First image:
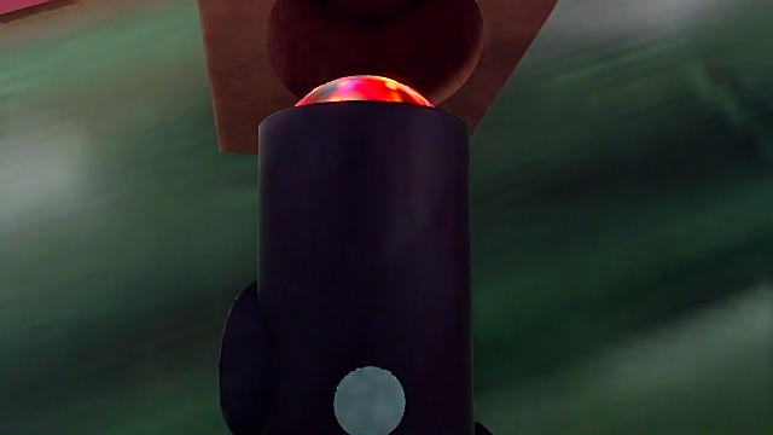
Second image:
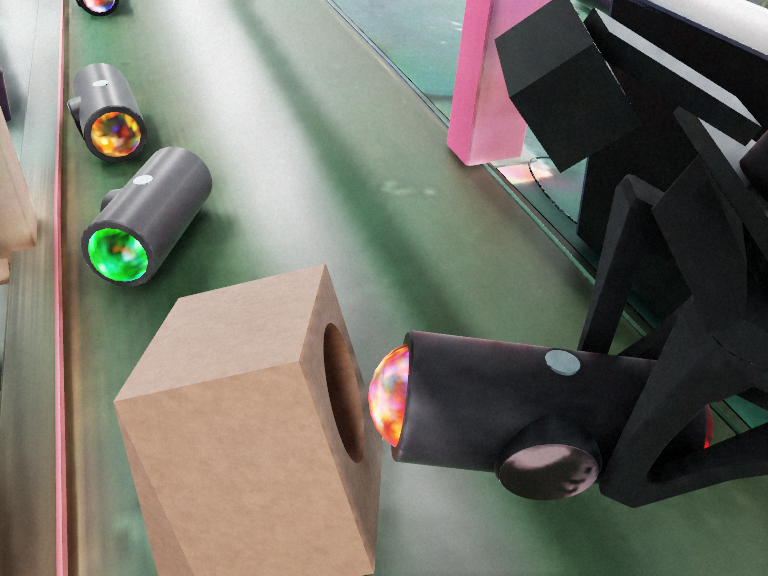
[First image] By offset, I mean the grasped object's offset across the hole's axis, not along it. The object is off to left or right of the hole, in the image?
Left

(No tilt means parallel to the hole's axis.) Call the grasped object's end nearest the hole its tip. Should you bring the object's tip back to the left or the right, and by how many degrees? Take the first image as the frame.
The left, 2°

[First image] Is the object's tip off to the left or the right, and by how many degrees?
The right, 2°

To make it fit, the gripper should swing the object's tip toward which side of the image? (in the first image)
Left

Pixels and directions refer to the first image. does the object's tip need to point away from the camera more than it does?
yes

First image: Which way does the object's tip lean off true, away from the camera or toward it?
Toward
